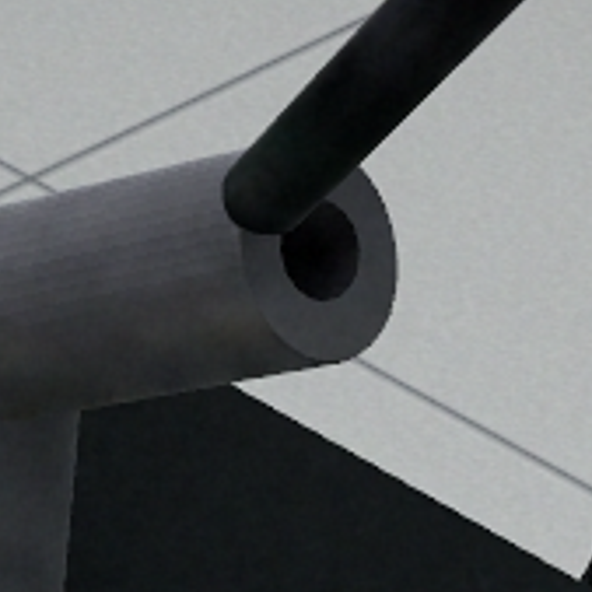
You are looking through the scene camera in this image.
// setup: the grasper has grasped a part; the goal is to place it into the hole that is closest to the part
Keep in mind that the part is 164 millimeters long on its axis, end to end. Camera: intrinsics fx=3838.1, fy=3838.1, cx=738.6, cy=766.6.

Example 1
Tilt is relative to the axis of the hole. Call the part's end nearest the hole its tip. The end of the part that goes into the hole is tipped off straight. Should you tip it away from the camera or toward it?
toward
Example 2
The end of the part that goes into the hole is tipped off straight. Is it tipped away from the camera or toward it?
away
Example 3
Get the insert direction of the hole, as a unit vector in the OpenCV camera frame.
[-0.78, 0.07, 0.62]
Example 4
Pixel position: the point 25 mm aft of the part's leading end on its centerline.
(401, 55)
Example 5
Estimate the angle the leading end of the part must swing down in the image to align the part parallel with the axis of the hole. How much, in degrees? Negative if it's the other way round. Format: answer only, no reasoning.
-19
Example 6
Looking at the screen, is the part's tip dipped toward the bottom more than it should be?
Yes
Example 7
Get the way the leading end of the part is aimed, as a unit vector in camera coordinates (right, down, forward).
[-0.52, 0.32, 0.79]
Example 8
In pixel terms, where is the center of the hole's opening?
(320, 249)
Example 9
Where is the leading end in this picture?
(256, 204)
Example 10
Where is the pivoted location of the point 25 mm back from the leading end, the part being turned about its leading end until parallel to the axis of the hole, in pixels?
(496, 151)
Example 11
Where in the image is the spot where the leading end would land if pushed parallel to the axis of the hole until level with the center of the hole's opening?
(239, 208)
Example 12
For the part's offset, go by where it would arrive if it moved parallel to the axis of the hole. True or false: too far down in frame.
False
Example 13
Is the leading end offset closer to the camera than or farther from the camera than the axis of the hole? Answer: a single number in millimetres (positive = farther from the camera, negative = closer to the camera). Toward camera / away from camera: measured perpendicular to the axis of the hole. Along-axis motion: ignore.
-8.0
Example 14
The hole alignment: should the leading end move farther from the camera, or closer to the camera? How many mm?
farther, 8.0 mm
